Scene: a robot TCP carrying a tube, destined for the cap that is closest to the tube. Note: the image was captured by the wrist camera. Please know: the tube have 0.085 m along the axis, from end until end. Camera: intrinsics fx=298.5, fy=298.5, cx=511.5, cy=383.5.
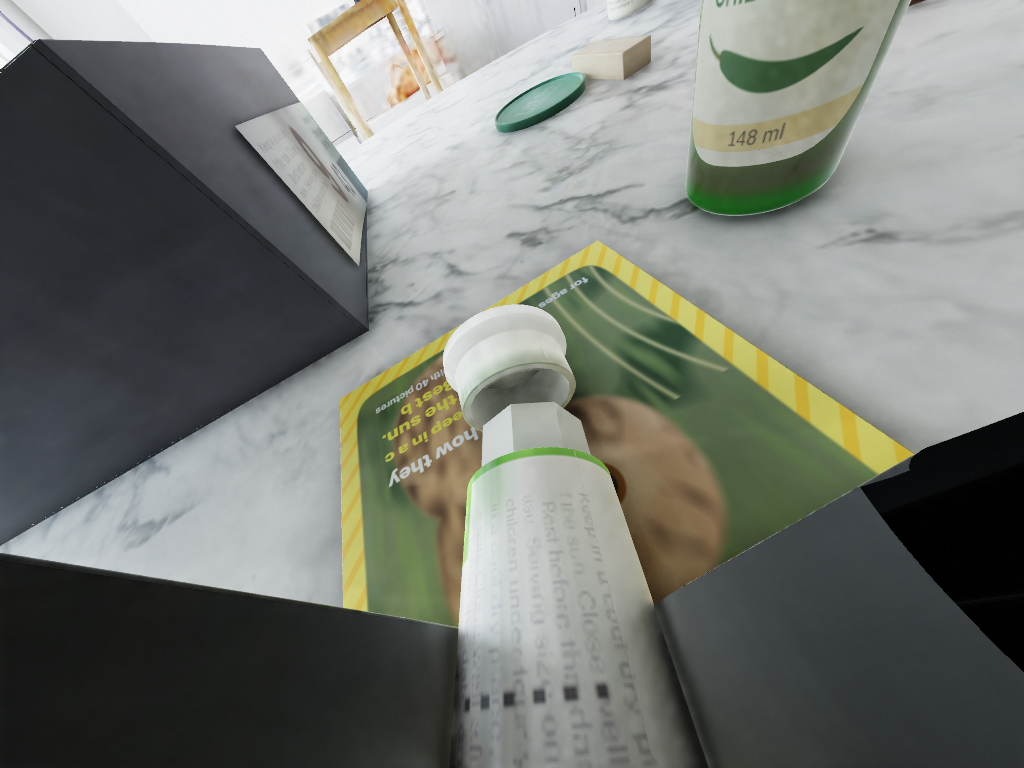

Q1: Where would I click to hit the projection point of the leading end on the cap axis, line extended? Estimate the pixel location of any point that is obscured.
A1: (530, 431)
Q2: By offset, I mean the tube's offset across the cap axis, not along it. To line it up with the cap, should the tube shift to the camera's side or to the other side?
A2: the camera's side
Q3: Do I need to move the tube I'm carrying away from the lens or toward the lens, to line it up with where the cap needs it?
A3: I need to move it toward the lens.
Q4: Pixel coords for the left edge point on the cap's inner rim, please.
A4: (472, 419)
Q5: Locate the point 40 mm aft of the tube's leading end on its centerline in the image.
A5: (561, 666)
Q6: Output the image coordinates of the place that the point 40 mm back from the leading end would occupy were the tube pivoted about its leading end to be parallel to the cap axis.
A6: (606, 655)
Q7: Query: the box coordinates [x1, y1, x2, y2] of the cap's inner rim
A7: [469, 367, 568, 430]
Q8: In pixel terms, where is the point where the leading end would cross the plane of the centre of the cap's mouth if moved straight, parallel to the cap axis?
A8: (522, 407)
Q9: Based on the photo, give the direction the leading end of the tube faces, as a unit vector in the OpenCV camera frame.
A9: [-0.05, -0.66, 0.75]
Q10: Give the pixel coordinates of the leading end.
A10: (531, 435)
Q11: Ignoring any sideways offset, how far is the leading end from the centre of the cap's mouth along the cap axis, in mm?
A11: 8.2 mm
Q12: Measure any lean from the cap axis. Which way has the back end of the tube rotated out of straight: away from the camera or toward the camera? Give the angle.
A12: Toward the camera, 13°
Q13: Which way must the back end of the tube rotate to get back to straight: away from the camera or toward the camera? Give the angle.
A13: Away from the camera, 13°
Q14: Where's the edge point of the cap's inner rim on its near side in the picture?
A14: (510, 372)
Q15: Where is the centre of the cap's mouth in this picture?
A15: (520, 402)
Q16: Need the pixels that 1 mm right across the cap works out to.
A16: 4.0
